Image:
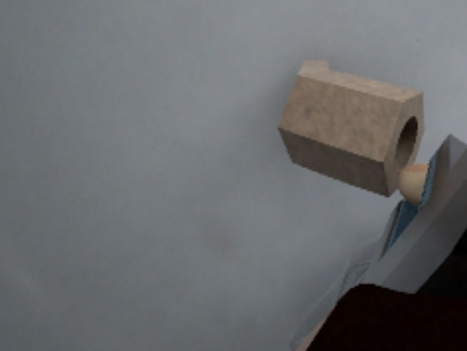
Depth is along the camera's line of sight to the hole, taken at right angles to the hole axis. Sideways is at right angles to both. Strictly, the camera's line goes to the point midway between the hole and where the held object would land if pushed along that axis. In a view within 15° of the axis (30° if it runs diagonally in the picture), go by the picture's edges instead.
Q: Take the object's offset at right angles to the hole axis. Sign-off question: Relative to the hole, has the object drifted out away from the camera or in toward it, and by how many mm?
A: In toward the camera, 7.3 mm

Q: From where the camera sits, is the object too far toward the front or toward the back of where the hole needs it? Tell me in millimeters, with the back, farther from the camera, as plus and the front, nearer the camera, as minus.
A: -7.3 mm

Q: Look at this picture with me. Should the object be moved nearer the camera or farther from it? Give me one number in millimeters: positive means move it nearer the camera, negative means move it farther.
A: -7.3 mm

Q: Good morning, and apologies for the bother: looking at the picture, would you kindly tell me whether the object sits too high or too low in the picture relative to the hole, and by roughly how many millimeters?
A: Too low, by 10.0 mm
